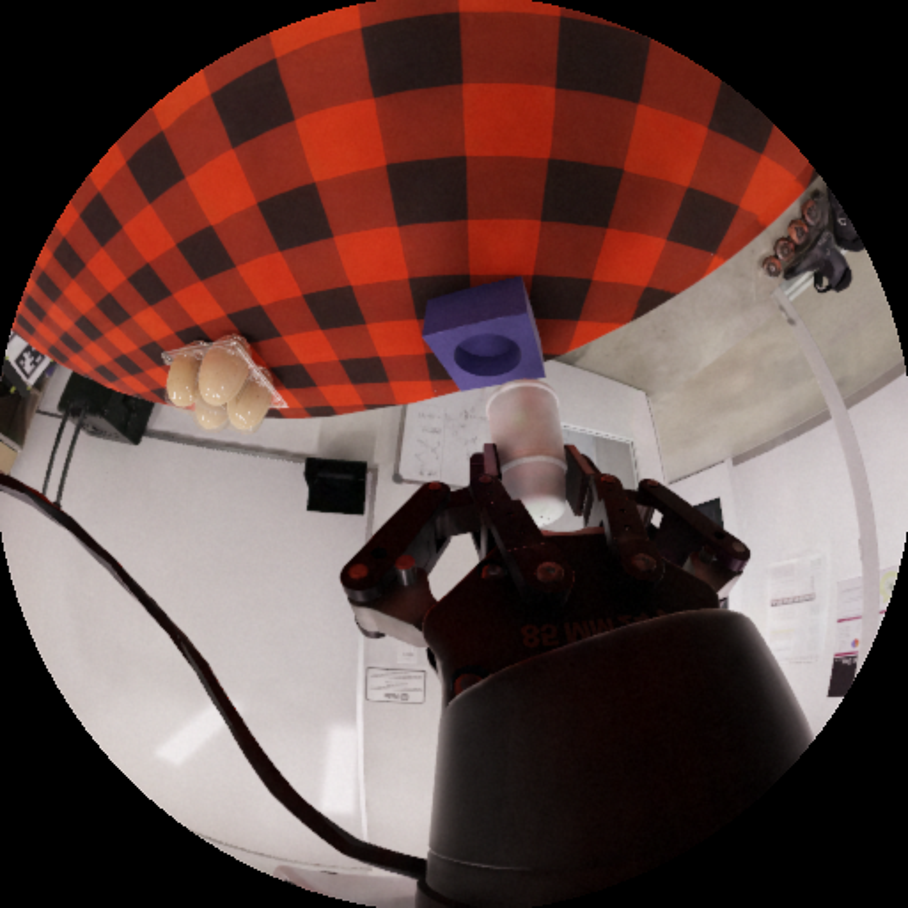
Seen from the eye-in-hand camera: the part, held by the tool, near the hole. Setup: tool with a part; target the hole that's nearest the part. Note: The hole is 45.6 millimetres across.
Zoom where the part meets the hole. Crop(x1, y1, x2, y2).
crop(300, 260, 630, 590)
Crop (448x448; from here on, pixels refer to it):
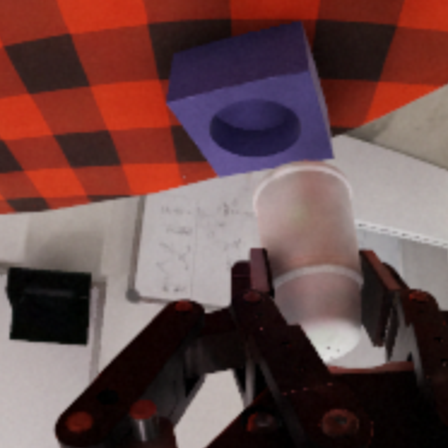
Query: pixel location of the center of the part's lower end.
(302, 195)
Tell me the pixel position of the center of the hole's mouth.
(255, 130)
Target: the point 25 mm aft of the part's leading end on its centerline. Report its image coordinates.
(309, 241)
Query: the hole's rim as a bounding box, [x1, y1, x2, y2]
[209, 99, 301, 157]
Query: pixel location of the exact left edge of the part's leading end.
(252, 198)
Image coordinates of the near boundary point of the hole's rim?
(251, 99)
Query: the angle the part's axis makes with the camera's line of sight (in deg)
49
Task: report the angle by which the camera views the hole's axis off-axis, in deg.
51
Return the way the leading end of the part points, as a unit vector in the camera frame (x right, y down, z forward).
[0.02, -0.84, 0.55]
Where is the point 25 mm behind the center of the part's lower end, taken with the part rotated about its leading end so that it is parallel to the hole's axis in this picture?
(305, 247)
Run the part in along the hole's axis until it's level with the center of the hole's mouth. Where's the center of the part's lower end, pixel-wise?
(296, 123)
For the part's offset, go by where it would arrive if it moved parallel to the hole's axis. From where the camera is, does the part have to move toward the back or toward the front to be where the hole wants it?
back
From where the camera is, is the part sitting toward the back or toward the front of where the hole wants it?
front
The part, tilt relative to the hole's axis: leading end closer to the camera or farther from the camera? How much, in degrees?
11° farther
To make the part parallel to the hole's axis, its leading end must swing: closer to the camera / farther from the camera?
Closer
